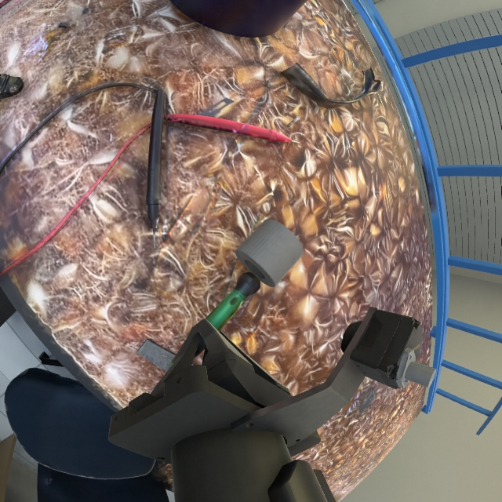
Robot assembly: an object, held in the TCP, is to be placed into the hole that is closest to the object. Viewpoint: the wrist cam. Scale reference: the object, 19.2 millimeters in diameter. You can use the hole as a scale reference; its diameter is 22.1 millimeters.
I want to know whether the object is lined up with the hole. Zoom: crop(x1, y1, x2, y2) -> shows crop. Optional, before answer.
crop(210, 210, 310, 310)
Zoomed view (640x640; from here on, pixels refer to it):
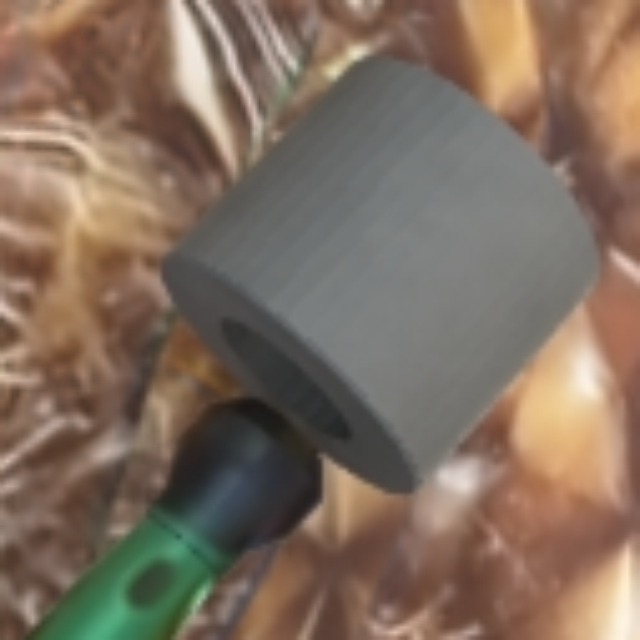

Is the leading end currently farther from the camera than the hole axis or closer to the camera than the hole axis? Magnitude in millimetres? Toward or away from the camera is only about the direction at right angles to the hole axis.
Hard to tell from this view: probably between 3.0 mm closer and 10.0 mm farther. A closer look or another angle would help.

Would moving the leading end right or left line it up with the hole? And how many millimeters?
left, 4.2 mm

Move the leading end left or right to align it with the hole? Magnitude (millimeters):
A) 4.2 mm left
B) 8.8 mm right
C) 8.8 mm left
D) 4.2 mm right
A
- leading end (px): (283, 430)
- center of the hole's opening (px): (284, 380)
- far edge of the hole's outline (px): (273, 394)
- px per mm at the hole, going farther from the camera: 1.7
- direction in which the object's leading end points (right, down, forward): [0.64, -0.71, 0.28]
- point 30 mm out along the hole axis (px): (121, 555)
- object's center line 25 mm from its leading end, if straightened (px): (149, 575)
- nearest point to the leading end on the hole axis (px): (261, 404)
